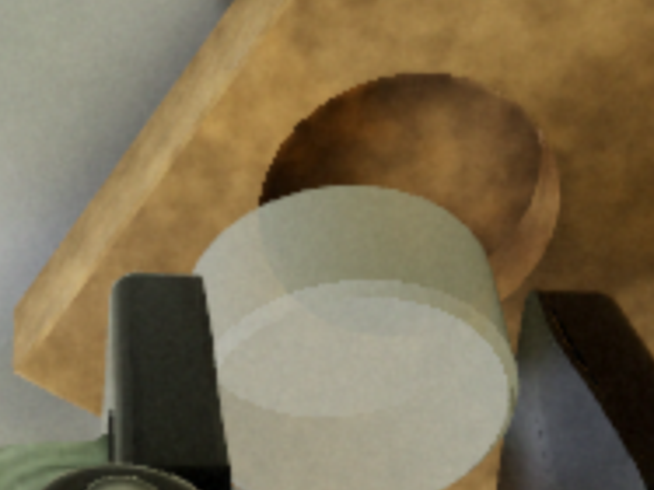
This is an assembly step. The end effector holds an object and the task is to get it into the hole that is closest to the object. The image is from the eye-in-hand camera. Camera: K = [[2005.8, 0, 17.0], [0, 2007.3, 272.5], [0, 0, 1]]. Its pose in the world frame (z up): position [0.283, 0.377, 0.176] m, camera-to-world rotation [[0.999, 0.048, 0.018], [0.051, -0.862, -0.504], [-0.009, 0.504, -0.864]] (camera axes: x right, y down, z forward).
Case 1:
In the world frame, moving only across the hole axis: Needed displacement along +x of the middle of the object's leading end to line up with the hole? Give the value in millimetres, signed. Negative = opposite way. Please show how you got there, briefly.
Move right ≈ 8.4 mm, along [0.93, 0.37, 0.00]
Move to the far side ≈ 0.2 mm, along [0.37, -0.93, 0.00]
x: 8.4 × 0.93 + 0.2 × 0.37 = 7.9 mm
Answer: 7.9
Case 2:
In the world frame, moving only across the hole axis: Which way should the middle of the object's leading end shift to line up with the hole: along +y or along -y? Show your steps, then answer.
Move right ≈ 8.4 mm, along [0.93, 0.37, 0.00]
Move to the far side ≈ 0.2 mm, along [0.37, -0.93, 0.00]
y: 8.4 × 0.37 + 0.2 × -0.93 = 2.9 mm
Answer: +y
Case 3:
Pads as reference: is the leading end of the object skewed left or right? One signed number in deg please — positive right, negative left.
0
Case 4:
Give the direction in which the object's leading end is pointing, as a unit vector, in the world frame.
[-0.01, 0.18, -0.98]
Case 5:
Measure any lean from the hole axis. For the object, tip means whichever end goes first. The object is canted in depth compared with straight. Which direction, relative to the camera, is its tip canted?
Toward the camera
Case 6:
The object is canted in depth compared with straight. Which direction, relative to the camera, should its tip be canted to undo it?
Away from the camera
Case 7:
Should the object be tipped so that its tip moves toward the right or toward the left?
Its tip should move toward the left.
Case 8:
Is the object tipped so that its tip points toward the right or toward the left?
Its tip points toward the right.
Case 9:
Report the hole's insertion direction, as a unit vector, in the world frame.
[0.00, 0.00, -1.00]
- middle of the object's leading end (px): (337, 307)
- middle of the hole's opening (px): (408, 209)
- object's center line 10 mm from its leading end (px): (350, 386)
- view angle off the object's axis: 42°
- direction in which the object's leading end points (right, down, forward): [0.01, -0.65, 0.76]
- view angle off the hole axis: 30°
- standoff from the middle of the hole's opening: 13.2 mm
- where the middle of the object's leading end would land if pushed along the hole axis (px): (319, 233)
